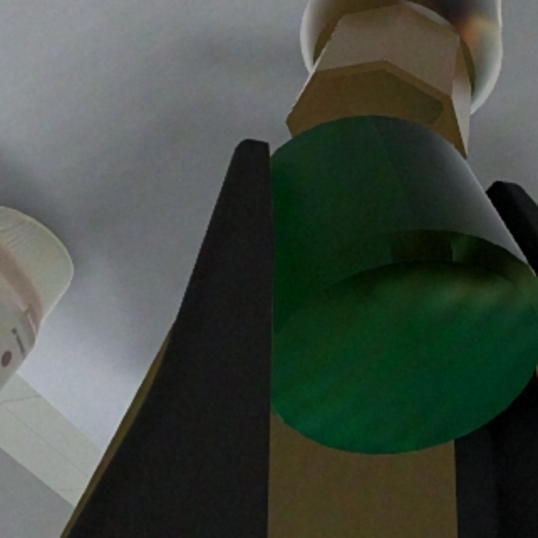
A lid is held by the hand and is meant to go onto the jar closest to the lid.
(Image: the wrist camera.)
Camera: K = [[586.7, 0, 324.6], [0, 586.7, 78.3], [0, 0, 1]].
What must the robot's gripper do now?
Swing the lid's back end 20° left and 10° away from the camera, pivoting on its leading end. Shift the lid 1.4 mm left and 4.4 mm towards the camera. Then push it straight on.

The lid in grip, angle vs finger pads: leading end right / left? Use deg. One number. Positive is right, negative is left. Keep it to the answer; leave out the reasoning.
0

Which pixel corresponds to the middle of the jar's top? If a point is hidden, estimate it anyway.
[373, 140]

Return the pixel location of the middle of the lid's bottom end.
[362, 217]

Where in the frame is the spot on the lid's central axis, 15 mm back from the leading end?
[386, 304]

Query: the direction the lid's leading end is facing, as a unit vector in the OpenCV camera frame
[-0.12, -0.44, 0.89]

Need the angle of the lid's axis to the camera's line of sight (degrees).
41

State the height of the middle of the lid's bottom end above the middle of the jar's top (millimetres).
11.0

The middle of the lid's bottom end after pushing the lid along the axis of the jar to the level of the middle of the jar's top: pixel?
[376, 164]

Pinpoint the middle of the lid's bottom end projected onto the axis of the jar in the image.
[358, 190]
